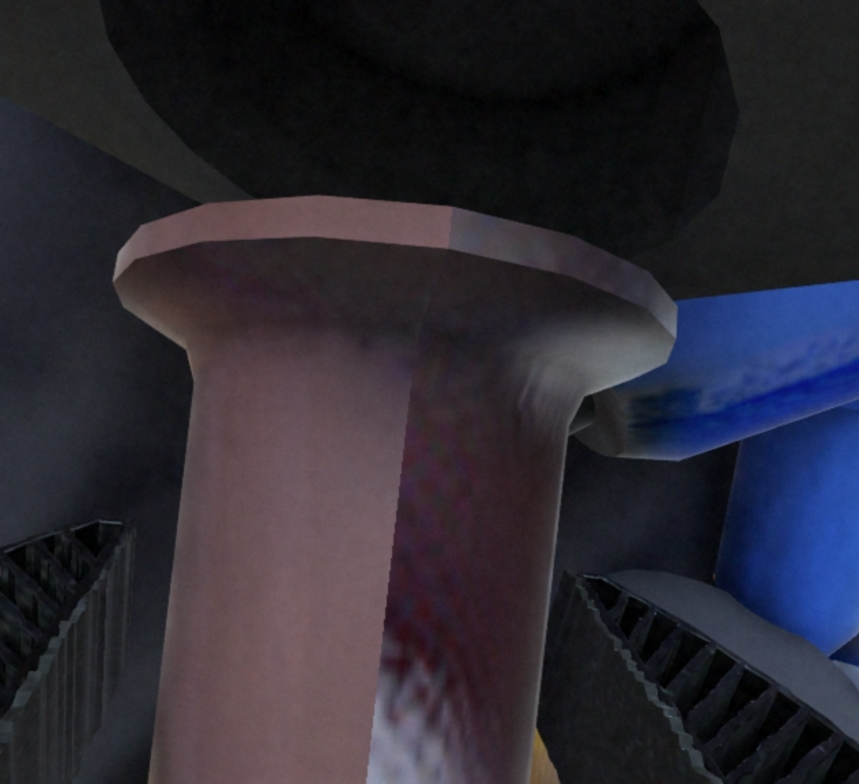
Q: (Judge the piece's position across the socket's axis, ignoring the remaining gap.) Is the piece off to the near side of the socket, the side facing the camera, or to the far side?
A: far
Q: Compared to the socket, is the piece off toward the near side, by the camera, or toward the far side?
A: Toward the far side, 15.5 mm.
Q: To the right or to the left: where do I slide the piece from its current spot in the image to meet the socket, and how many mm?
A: To the left, 7.0 mm
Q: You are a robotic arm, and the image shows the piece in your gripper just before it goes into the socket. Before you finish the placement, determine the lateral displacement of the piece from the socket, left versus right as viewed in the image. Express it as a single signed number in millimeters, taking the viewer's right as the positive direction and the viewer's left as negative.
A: +7.0 mm
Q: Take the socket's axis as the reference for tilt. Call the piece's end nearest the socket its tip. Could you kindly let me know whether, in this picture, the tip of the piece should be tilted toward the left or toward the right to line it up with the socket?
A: The tip should be tilted toward the right.
